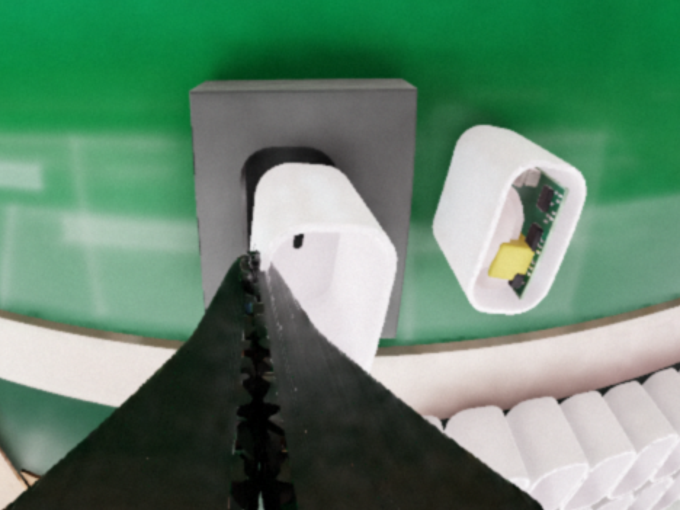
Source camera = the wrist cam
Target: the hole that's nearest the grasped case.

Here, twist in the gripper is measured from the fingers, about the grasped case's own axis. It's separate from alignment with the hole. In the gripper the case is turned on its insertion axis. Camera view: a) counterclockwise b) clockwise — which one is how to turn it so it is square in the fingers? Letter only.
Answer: a
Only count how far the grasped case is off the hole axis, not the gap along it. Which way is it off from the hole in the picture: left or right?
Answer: Right
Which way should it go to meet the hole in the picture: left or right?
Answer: Left
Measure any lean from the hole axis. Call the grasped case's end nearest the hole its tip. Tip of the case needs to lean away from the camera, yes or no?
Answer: No
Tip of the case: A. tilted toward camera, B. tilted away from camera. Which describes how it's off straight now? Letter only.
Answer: B
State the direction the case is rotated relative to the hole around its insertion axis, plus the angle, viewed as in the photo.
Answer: clockwise, 7°
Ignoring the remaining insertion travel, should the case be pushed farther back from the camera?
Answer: No.
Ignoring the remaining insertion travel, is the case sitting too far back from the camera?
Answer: Yes.
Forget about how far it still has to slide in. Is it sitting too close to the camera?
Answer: No
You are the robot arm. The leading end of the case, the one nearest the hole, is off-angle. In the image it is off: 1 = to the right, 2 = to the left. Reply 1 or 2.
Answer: 2
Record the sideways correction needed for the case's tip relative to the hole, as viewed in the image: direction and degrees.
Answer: Right, 8°
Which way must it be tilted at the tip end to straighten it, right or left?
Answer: right
